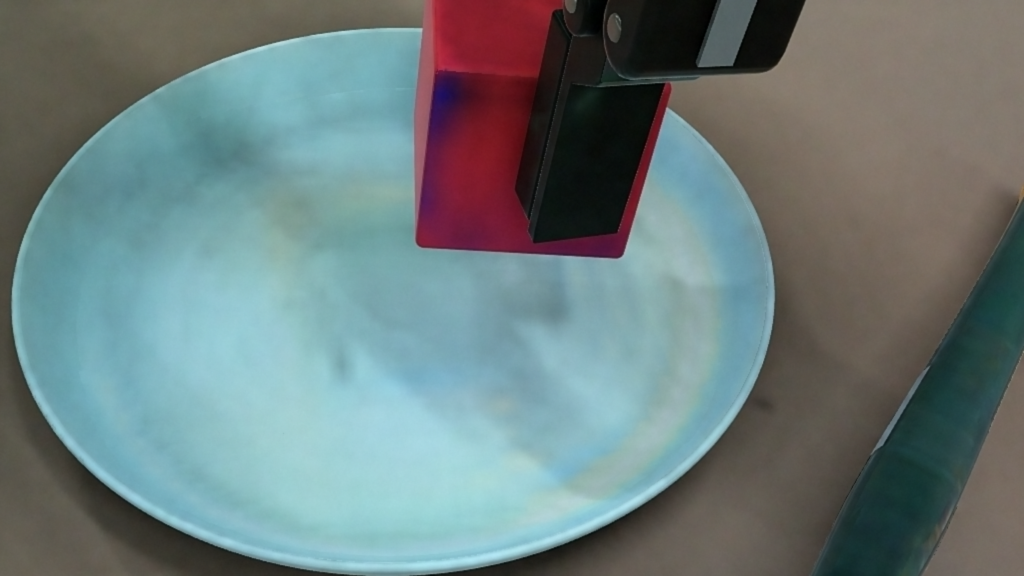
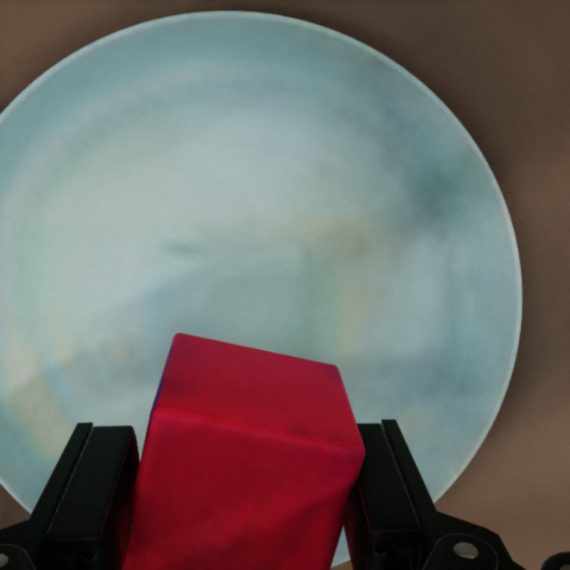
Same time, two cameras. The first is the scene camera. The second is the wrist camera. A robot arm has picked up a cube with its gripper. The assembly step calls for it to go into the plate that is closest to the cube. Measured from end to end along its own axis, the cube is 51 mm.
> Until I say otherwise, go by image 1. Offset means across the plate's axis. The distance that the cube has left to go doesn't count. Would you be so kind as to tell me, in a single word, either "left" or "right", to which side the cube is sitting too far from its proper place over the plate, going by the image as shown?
right
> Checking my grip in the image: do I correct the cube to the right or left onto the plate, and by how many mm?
Left, 26.9 mm
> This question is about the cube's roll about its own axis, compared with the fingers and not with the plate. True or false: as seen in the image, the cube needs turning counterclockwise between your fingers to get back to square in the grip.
True
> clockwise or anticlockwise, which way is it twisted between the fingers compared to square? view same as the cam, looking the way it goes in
clockwise
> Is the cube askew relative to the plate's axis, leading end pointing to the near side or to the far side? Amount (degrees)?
0 degrees
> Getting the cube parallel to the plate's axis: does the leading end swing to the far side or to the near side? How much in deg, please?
0 degrees
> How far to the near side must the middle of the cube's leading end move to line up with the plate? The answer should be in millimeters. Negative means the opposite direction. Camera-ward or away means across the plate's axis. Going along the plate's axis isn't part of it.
8.7
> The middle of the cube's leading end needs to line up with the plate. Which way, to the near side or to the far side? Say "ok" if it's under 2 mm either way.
Near side
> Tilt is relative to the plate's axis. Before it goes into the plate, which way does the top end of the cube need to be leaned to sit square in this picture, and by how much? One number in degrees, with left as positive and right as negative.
5°
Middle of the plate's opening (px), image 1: [402, 240]
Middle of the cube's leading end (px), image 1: [513, 185]
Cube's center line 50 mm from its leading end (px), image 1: [546, 12]
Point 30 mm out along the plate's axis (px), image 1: [400, 145]
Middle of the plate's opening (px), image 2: [235, 321]
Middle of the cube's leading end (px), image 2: [240, 421]
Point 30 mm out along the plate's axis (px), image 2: [235, 348]
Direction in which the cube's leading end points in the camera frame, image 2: [-0.05, -0.27, 0.96]
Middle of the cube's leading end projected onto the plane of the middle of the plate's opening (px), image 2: [239, 408]
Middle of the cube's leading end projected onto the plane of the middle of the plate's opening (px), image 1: [511, 218]
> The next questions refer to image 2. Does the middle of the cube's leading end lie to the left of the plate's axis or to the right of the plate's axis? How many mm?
Right, 1.0 mm
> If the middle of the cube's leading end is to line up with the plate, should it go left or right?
Left
